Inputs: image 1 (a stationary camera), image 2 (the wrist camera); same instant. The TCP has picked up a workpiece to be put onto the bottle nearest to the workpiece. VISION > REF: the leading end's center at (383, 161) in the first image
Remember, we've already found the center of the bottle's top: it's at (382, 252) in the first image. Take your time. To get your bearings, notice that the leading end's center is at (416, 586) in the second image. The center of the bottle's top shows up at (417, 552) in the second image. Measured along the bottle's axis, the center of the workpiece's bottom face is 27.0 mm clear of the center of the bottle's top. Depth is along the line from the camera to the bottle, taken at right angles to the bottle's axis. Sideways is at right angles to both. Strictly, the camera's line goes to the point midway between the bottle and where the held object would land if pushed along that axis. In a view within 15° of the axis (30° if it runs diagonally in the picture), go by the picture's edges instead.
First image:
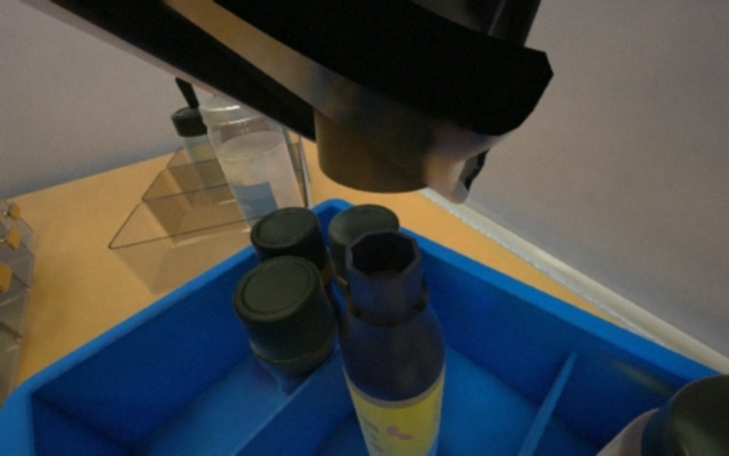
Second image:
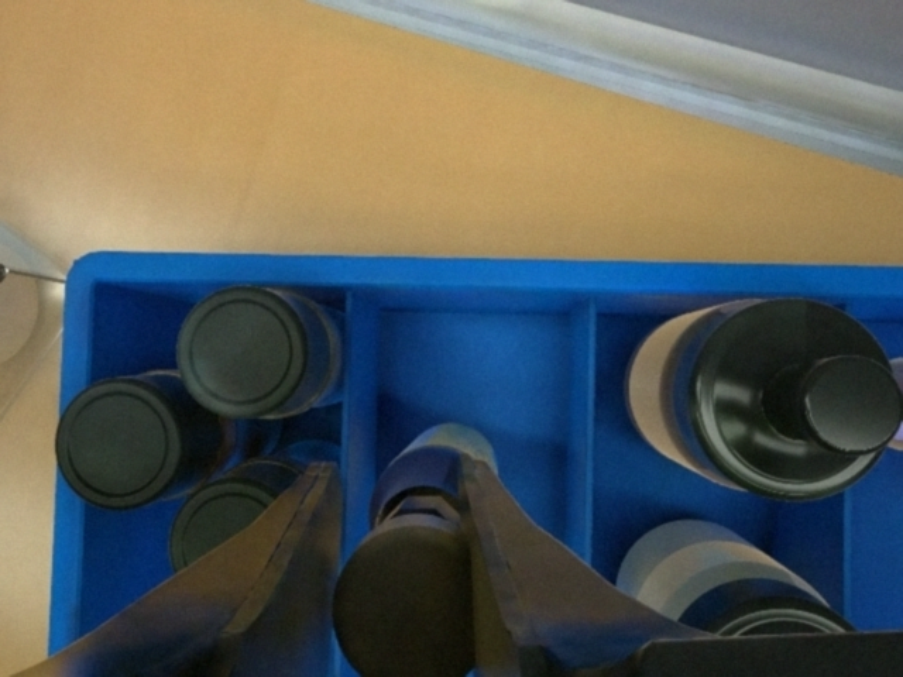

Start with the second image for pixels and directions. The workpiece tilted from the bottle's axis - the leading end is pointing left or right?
left
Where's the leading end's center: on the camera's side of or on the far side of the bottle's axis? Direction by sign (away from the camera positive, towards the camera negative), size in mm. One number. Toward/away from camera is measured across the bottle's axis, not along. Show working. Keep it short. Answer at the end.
The second image: leading end at (416, 586), bottle at (417, 552)
The first image: leading end at (383, 161), bottle at (382, 252)
Let g be the gap along the axis, d the offset away from the second image's camera, and s the offset to the right in the second image
s ≈ 2.2 mm
In the second image it looks 5.8 mm out along the axis: 0.27 g + 0.96 d - 0.02 s = 5.8
In the first image it looks 19.0 mm out along the axis: 0.74 g - 0.29 d - 0.61 s = 19.0
Solving: g = 26.9 mm, d = -1.5 mm
Answer: -1.5
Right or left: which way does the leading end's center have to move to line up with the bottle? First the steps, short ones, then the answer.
Leading end at (416, 586), bottle at (417, 552)
Gap along the axis ≈ 27.0 mm
Pushed straight on, it lands at (429, 550)
Its miss has a component of 10.0 px right
Scale that way ≈ 4.45 px/mm
Offset = 10.0 / 4.45 = 2.2 mm
Answer: left
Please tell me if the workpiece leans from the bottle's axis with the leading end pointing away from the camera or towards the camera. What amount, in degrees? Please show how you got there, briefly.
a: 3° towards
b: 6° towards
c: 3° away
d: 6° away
Leading end at (416, 586)
10 mm back along its center line: (415, 598)
If it were straight, that would be at (410, 604)
The difference has a component of 6.6 px towards the camera
At about 5.75 px/mm, that's 6.6 / 5.75 = 1.1 mm
Its back end leans asin(1.1 / 10) = 6° that way, so its leading end points away from the camera
Answer: d
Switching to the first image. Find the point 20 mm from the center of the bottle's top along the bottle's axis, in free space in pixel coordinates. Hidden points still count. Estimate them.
(375, 188)
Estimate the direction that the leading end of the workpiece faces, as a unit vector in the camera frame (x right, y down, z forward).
[-0.01, 0.80, 0.60]
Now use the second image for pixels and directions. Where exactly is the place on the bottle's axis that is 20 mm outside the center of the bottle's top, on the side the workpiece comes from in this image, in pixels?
(407, 578)
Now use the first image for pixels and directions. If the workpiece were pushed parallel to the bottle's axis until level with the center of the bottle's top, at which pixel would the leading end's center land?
(391, 255)
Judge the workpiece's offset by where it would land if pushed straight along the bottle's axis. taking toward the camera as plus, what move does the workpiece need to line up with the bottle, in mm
-1.4 mm
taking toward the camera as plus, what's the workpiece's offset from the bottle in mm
+1.4 mm
